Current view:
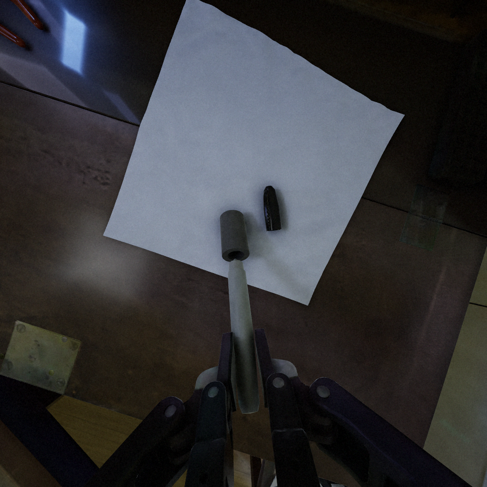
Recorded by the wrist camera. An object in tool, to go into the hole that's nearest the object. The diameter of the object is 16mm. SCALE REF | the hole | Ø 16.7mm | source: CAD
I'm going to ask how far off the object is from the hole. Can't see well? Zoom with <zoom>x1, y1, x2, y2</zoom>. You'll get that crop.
<zoom>190, 240, 290, 340</zoom>
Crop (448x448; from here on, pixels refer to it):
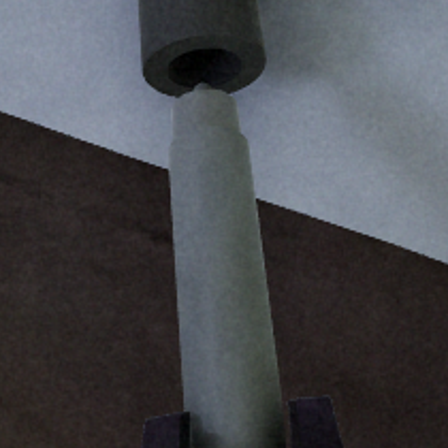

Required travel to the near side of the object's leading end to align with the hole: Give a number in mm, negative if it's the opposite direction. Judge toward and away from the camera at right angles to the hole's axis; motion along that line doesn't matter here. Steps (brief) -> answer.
Leading end at (202, 84), hole at (204, 68)
Gap along the axis ≈ 6.0 mm
Pushed straight in, it lands at (199, 60)
Its miss has a component of 8.9 px to the near side
Scale that way ≈ 2.39 px/mm
Offset = 8.9 / 2.39 = 3.7 mm
So: -3.7

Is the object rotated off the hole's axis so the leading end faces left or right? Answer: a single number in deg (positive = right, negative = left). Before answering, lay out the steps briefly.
Leading end at (202, 84)
50 mm back along its center line: (223, 316)
If it were straight, that would be at (227, 329)
The difference has a component of 2.4 px left
At about 5.76 px/mm, that's 2.4 / 5.76 = 0.4 mm
Its rear end leans asin(0.4 / 50) = 0° that way
So: 0

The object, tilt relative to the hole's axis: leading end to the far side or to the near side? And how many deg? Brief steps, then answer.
If it were straight, the object would be seen about 60° from end-on
It's seen about 52° from end-on
Its rear end leans 60 - 52 = 8° to the near side, so its leading end points to the far side
So: Far side, 8°

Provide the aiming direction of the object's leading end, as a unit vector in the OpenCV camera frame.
[-0.10, -0.74, 0.67]
